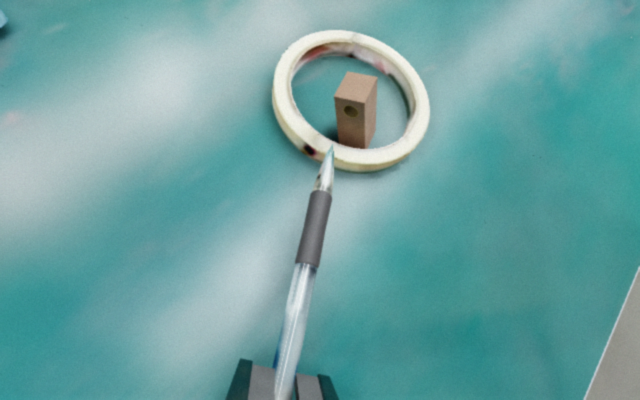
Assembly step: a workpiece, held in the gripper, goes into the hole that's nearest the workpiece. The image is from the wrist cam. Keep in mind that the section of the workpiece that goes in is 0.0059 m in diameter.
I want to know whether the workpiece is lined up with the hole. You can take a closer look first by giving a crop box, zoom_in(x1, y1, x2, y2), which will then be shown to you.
zoom_in(280, 80, 430, 230)
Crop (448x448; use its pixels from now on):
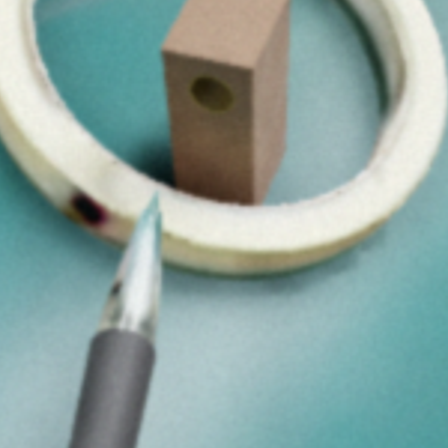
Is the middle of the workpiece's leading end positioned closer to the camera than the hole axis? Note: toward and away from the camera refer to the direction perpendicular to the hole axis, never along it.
Yes
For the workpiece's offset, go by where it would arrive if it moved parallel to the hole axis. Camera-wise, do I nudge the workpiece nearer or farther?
farther
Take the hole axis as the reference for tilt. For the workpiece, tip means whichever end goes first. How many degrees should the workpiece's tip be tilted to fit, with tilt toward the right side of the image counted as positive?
13°
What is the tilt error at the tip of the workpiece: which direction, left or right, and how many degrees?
Left, 13°
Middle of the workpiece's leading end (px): (156, 192)
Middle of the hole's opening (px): (211, 94)
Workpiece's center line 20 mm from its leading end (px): (132, 305)
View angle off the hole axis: 49°
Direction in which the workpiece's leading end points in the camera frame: [0.19, -0.89, 0.42]
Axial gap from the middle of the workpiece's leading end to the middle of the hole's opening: 23.8 mm
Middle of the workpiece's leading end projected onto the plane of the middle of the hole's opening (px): (212, 82)
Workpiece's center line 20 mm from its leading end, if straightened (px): (103, 295)
